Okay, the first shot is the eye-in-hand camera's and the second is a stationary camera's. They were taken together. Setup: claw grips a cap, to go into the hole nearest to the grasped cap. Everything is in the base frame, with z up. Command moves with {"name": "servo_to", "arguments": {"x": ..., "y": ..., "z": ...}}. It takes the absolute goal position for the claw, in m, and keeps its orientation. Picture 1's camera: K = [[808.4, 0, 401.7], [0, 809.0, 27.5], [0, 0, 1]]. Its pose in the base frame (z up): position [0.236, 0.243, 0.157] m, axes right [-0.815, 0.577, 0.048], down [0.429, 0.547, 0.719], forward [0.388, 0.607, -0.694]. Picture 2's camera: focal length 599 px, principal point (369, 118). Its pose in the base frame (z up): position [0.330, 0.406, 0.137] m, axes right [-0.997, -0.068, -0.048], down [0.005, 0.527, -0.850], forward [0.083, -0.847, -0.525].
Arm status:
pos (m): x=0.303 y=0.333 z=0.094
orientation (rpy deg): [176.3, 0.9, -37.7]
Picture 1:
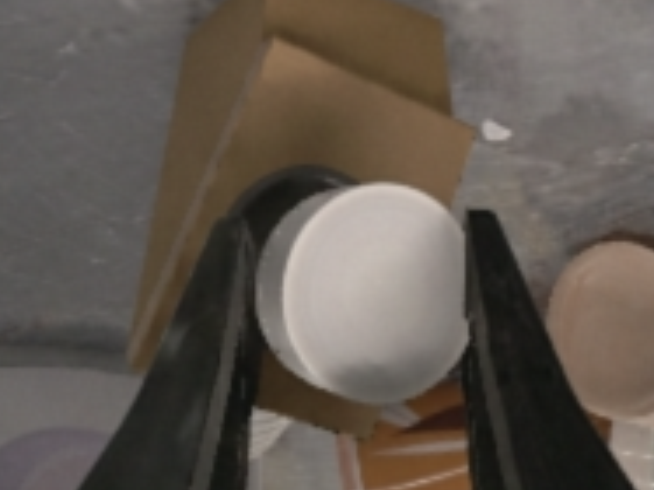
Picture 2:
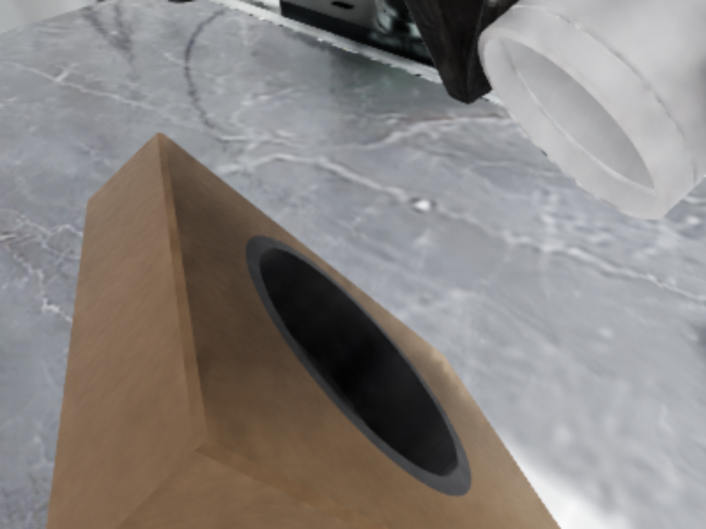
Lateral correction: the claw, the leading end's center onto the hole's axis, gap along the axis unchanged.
{"name": "servo_to", "arguments": {"x": 0.302, "y": 0.335, "z": 0.094}}
